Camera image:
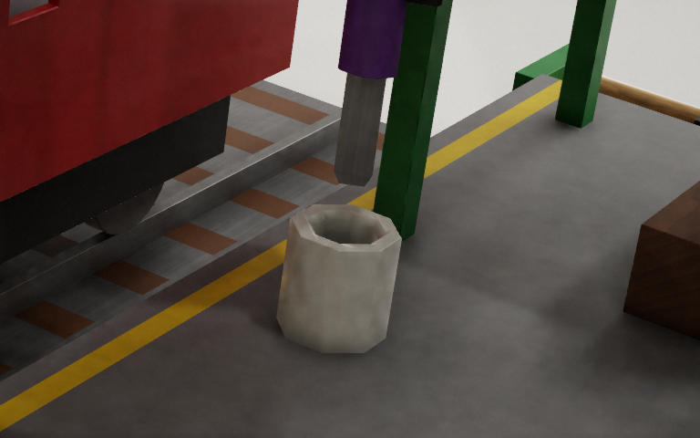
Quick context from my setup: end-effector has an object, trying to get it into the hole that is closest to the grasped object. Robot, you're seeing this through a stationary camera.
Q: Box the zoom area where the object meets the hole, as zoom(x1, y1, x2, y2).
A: zoom(220, 10, 470, 260)
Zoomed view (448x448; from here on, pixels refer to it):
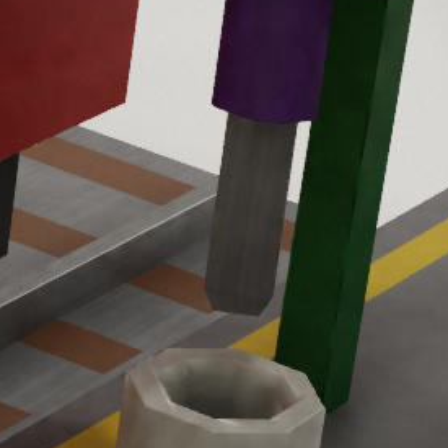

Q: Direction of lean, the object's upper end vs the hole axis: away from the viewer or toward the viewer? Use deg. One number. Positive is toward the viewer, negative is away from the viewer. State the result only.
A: -5

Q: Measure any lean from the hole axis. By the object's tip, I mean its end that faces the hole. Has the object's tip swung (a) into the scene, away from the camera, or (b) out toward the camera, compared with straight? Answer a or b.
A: b
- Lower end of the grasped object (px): [236, 307]
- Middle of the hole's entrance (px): [226, 388]
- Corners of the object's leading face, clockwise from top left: [209, 294], [266, 302], [264, 320], [205, 312]
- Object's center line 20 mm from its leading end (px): [259, 141]
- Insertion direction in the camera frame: [-0.14, 0.90, 0.42]
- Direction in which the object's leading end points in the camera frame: [-0.13, 0.93, 0.33]
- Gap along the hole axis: 11 mm
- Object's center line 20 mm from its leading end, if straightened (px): [260, 147]
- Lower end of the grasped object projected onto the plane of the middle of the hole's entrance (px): [224, 390]
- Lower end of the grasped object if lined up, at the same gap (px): [238, 305]
